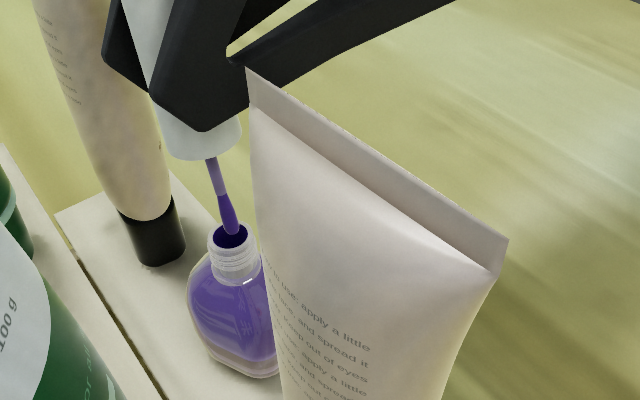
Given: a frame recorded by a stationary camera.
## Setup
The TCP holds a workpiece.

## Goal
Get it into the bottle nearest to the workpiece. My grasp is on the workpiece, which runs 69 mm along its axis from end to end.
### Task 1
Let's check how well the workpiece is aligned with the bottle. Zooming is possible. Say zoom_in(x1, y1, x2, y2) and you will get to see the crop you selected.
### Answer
zoom_in(150, 140, 340, 330)
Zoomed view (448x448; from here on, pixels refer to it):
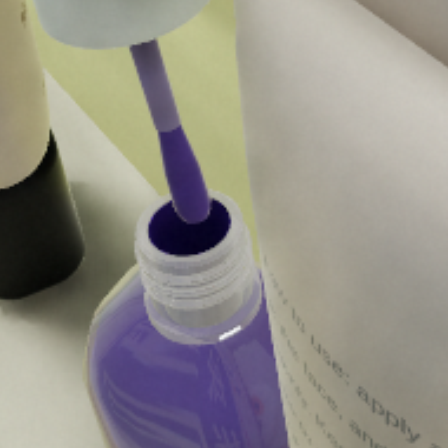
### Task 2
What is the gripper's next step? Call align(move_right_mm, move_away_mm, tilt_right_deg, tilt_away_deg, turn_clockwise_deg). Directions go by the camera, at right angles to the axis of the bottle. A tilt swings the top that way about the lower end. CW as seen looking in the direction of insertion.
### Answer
align(-1.0, 2.7, 4, -8, 0)
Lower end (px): (196,215)
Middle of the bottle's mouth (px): (189,224)
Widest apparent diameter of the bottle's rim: 82 px
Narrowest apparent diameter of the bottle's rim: 58 px
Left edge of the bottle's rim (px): (148,233)
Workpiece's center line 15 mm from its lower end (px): (161,104)
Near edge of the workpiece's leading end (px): (198,226)
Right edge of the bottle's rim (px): (229,216)
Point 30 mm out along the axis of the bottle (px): (145,14)
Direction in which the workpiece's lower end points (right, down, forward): [0.14, 0.78, 0.61]
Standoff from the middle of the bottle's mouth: 4.0 mm
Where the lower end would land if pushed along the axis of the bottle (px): (201,240)
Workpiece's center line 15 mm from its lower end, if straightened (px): (175,113)
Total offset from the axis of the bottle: 2.8 mm
